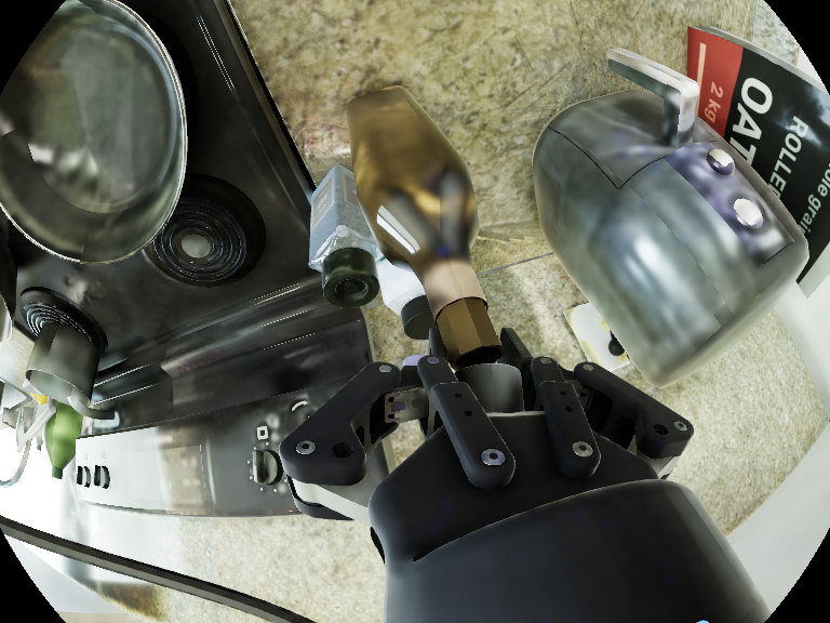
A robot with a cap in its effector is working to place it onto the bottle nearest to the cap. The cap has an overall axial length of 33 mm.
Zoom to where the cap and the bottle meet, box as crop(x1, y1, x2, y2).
crop(420, 290, 540, 410)
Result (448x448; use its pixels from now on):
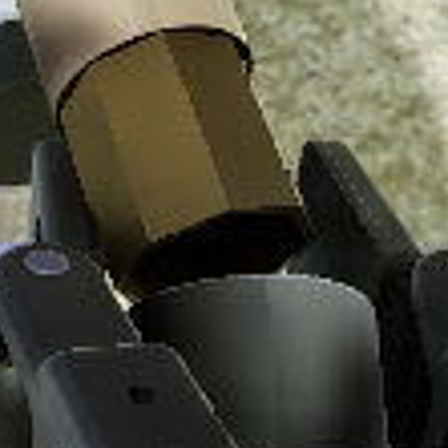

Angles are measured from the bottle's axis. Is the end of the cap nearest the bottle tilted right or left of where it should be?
right

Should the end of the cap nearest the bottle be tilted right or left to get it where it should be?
left

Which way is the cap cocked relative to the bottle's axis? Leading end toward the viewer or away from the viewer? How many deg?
Toward, 0.8°

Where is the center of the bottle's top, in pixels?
(217, 262)

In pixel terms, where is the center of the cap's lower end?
(242, 318)

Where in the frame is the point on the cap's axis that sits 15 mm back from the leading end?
(250, 444)

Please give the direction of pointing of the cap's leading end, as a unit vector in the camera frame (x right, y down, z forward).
[0.02, -0.86, 0.52]

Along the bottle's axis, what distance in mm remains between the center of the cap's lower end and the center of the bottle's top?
7.8 mm

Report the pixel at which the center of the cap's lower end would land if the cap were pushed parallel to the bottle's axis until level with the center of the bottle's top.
(221, 261)

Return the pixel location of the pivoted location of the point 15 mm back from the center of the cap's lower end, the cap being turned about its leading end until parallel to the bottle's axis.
(282, 436)
